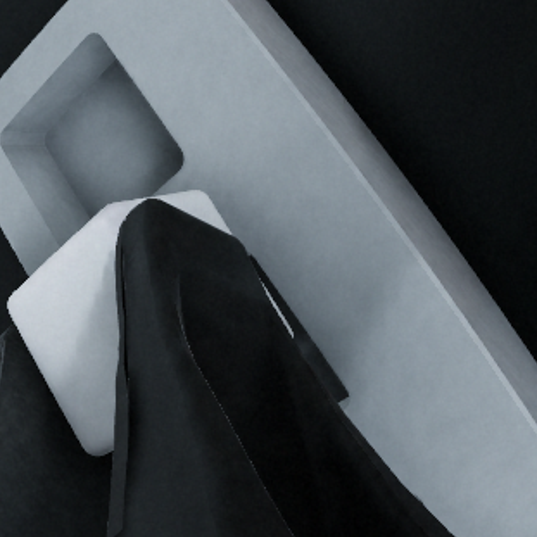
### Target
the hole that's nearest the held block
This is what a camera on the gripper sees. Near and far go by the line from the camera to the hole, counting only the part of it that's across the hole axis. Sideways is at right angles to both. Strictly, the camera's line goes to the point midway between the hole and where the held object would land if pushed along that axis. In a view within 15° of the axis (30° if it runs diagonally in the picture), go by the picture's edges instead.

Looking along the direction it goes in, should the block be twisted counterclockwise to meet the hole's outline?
Yes.

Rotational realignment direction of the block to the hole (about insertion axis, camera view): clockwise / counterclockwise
counterclockwise

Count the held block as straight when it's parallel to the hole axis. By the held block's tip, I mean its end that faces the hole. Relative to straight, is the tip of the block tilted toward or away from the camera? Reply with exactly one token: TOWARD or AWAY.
TOWARD

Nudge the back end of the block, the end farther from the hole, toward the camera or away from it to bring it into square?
Toward the camera

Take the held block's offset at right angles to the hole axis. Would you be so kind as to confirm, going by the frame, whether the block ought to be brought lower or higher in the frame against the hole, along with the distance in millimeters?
Lower, 14.6 mm

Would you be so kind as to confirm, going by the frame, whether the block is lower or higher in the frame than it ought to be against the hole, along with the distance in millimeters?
Higher, 14.6 mm
